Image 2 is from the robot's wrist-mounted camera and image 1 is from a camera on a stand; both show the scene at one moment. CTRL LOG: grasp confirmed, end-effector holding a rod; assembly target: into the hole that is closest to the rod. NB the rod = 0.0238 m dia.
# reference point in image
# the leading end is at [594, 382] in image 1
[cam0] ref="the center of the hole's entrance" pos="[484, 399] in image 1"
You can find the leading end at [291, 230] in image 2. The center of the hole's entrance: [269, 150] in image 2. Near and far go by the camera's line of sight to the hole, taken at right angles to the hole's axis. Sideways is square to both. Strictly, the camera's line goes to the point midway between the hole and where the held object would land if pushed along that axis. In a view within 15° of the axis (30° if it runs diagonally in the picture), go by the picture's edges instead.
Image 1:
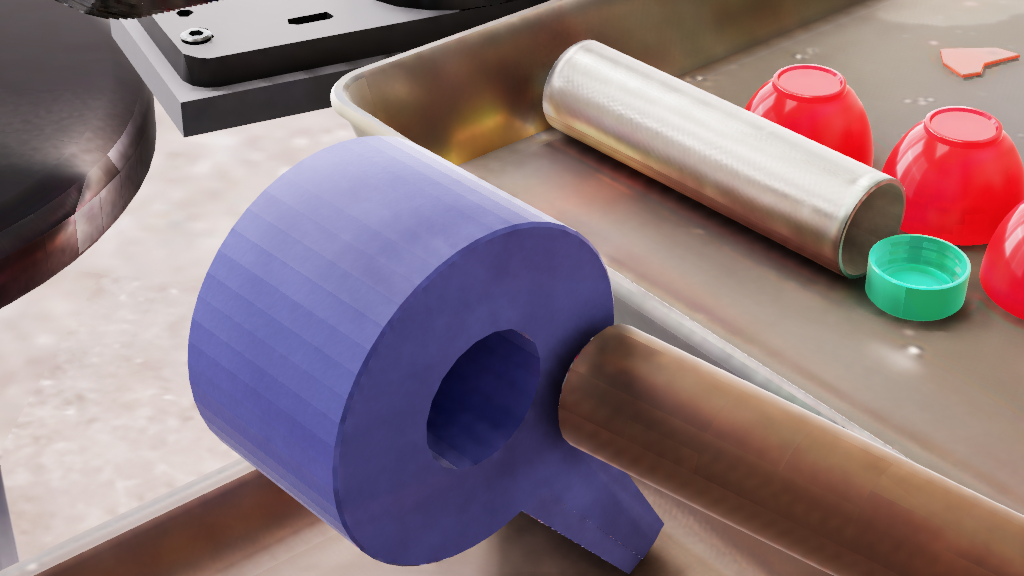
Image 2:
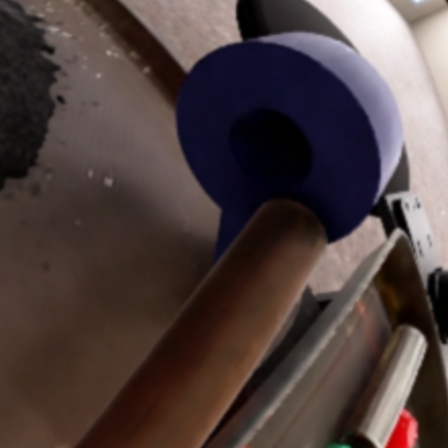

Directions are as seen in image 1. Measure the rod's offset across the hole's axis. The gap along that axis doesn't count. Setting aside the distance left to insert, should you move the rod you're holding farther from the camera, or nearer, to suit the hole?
Nearer

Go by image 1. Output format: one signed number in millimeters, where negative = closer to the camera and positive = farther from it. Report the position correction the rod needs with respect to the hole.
-21.7

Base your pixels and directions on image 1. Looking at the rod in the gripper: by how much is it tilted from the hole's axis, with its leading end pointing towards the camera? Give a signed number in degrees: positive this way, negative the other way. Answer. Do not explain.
1.2

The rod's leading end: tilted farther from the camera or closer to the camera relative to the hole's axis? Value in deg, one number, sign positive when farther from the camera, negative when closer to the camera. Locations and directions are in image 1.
-1.2

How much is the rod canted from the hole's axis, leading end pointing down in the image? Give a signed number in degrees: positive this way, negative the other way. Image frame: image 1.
4.7
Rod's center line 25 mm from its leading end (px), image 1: [706, 436]
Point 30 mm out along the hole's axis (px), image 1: [612, 483]
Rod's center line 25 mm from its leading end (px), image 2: [261, 276]
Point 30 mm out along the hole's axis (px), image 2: [218, 188]
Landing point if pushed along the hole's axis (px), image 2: [295, 226]
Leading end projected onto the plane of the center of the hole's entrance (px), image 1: [581, 374]

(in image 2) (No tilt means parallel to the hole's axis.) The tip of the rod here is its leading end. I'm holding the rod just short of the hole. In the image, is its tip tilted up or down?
Up

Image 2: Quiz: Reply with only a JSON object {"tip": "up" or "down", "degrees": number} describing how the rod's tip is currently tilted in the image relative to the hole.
{"tip": "up", "degrees": 4.7}
